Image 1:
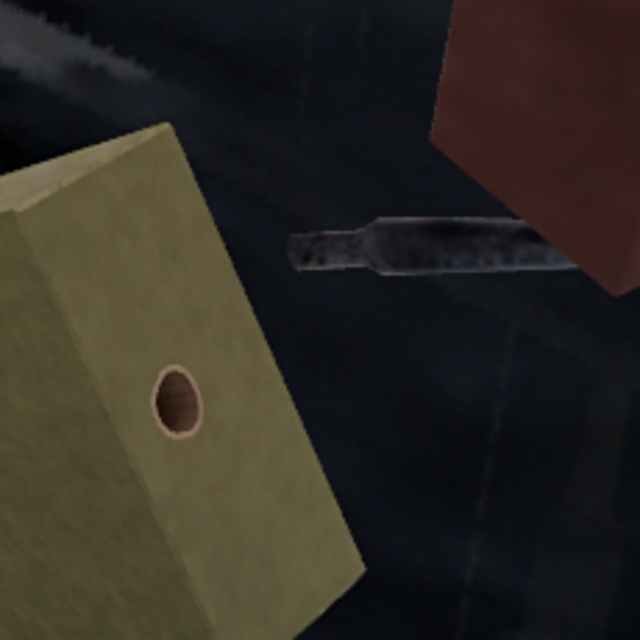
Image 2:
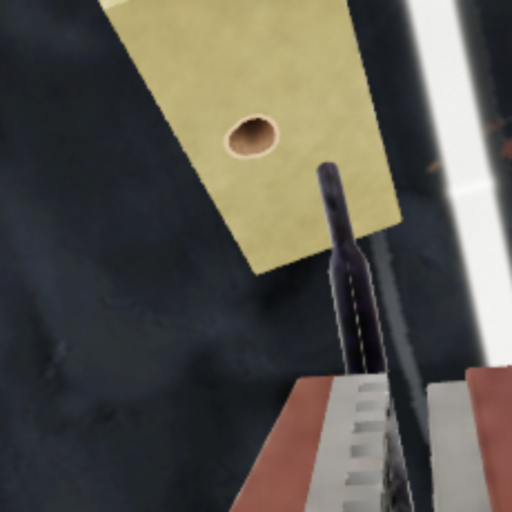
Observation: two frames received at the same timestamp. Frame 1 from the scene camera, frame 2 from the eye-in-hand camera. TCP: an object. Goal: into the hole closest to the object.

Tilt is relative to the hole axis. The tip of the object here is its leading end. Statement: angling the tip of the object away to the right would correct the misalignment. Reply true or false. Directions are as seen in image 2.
false

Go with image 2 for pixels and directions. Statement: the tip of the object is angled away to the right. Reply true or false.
true

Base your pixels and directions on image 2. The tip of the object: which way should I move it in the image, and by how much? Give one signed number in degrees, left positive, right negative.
6°

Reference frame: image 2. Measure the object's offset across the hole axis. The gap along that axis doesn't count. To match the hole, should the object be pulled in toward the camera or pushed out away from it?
Pushed out

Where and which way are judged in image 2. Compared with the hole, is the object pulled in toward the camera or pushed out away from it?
Pulled in

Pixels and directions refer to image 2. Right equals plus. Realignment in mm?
-5.9 mm

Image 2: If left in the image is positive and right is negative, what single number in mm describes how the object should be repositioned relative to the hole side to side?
+5.9 mm

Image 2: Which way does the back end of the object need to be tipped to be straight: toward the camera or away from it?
The back end needs to be tipped toward the camera.
